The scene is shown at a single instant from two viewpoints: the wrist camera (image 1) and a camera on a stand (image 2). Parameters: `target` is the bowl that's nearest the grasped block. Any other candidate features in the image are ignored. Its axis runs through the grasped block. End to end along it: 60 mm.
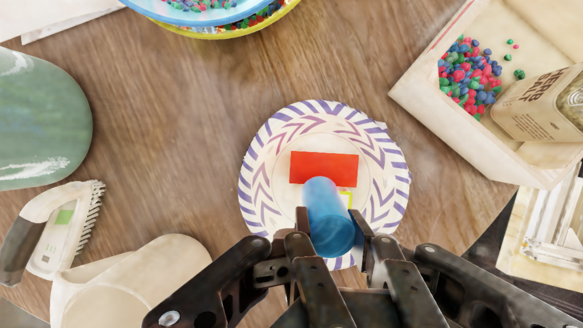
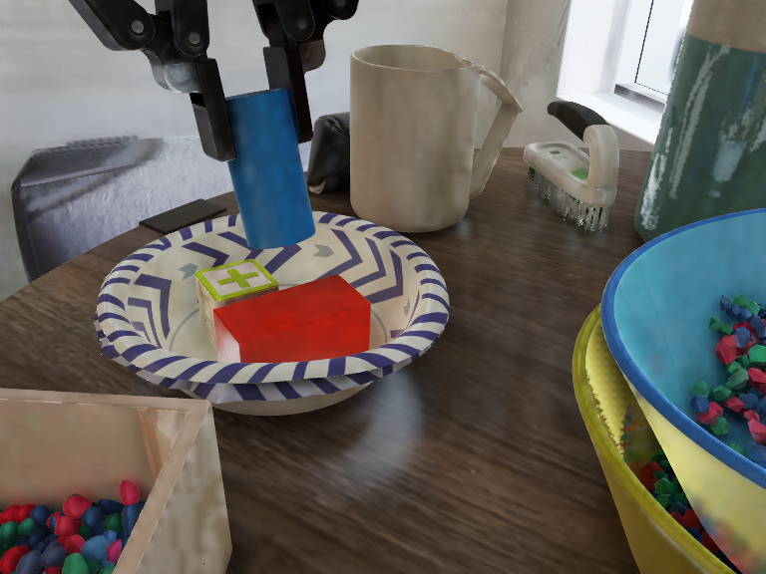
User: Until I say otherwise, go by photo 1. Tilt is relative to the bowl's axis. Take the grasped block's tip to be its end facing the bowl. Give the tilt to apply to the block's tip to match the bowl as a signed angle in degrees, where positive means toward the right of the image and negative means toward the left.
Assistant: +3°

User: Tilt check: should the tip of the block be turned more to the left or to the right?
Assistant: right

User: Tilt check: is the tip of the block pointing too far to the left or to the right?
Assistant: left

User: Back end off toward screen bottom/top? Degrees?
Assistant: Toward screen bottom, 14°

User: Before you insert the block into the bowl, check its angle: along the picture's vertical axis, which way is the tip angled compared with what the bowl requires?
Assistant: Up

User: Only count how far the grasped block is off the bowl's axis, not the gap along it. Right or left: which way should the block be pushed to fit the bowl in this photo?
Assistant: It should be pushed to the right.

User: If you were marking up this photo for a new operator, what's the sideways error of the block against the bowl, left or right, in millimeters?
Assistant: Left, 3 mm
